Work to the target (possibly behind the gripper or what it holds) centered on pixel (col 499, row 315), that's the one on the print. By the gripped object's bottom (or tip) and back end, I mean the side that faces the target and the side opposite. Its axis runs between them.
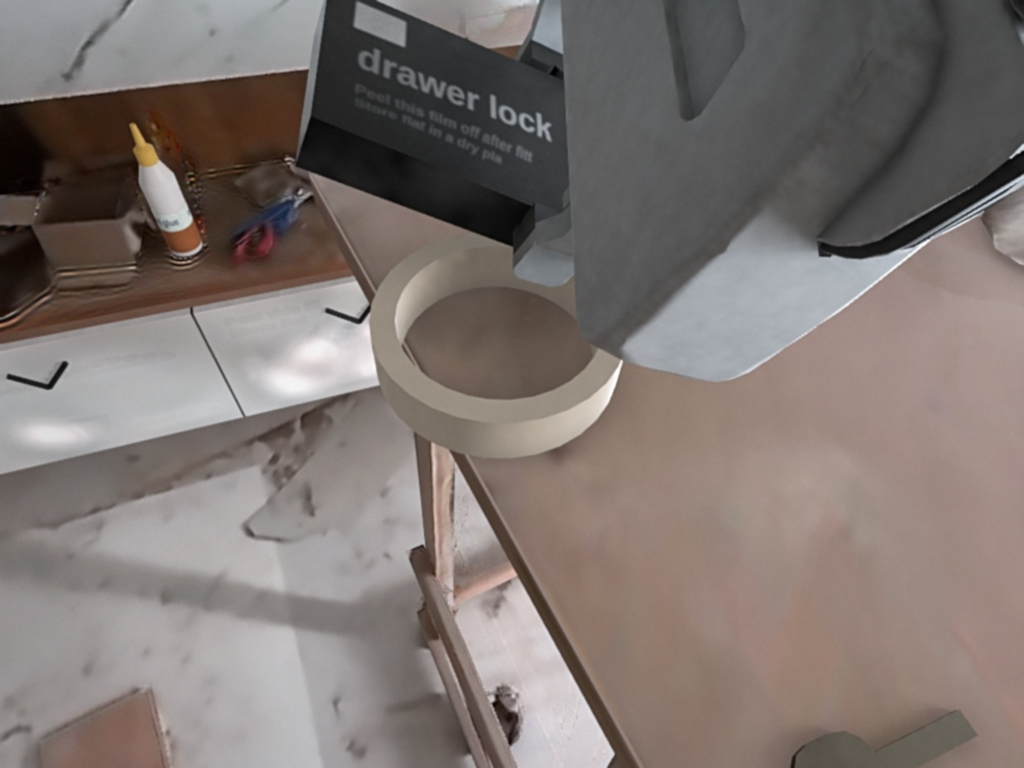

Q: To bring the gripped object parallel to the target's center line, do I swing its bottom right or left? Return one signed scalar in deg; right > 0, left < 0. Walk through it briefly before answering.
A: Bottom at (523, 184)
10 mm back along its center line: (538, 165)
If it were straight, that would be at (525, 159)
The difference has a component of 12.9 px right
At about 3.04 px/mm, that's 12.9 / 3.04 = 4.2 mm
Its back end leans asin(4.2 / 10) = 25° that way, so its bottom points left
Answer: 25
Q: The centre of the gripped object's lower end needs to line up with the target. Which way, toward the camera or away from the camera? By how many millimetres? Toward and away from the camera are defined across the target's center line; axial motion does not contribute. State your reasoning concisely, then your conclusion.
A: Bottom at (523, 184), target at (499, 315)
Gap along the axis ≈ 34.9 mm
Pushed straight on, it lands at (517, 261)
Its miss has a component of 55.1 px away from the camera
Scale that way ≈ 1.91 px/mm
Offset = 55.1 / 1.91 = 28.8 mm
Answer: toward, 28.8 mm
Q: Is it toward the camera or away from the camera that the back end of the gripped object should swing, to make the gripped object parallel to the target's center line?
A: away
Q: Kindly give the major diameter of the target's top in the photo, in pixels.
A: 259 px
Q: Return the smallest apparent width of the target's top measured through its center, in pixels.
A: 190 px
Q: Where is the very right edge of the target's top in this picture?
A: (628, 324)
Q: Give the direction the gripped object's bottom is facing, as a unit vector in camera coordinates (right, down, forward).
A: [-0.46, 0.39, 0.79]
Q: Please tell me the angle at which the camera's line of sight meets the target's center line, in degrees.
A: 43°
